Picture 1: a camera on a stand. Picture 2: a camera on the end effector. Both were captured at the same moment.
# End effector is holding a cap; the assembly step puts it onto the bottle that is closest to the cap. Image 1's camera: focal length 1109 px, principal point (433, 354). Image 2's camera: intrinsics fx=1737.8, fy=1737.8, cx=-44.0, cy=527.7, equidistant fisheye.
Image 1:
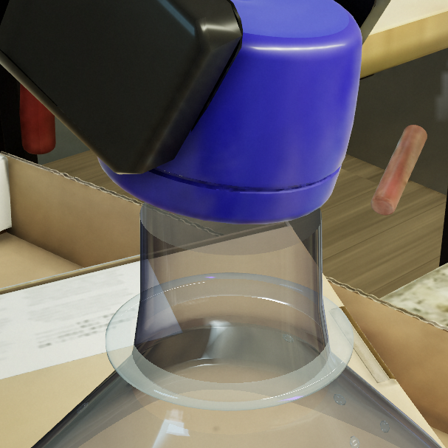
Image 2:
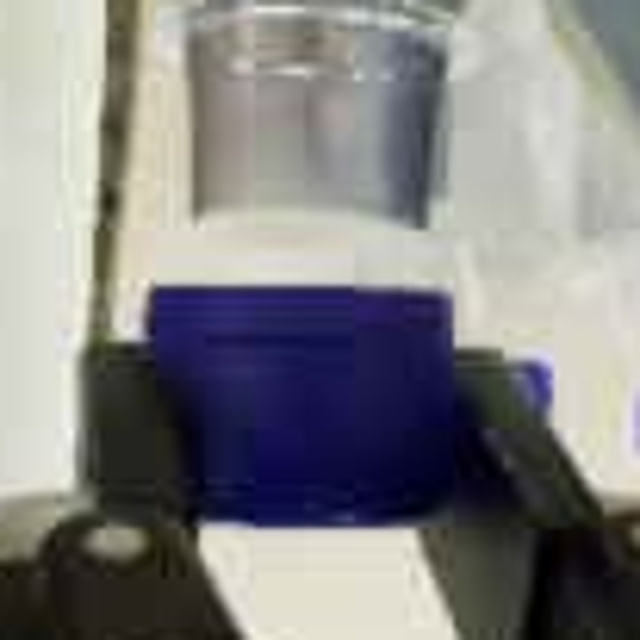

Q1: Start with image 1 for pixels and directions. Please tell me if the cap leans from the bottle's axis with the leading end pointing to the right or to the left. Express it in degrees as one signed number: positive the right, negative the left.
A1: -7.8
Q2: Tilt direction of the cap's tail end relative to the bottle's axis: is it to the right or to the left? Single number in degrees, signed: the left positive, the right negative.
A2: -7.8
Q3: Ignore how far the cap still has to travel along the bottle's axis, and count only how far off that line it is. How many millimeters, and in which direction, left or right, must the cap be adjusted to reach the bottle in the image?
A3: 1.7 mm, right
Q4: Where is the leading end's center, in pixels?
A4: (217, 170)
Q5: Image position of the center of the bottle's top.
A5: (231, 212)
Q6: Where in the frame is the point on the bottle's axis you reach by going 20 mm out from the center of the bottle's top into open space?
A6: (230, 58)
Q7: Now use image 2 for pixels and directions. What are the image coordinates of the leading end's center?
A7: (299, 286)
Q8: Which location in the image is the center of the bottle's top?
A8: (307, 232)
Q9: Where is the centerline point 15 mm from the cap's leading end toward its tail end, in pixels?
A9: (297, 444)
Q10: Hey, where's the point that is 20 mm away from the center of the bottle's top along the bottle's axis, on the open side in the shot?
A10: (296, 440)
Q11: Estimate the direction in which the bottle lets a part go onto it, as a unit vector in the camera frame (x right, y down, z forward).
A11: [0.07, -1.00, -0.01]
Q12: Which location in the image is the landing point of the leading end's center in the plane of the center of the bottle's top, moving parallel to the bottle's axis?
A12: (302, 228)
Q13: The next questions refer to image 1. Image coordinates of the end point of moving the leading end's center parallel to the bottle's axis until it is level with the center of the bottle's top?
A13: (217, 211)
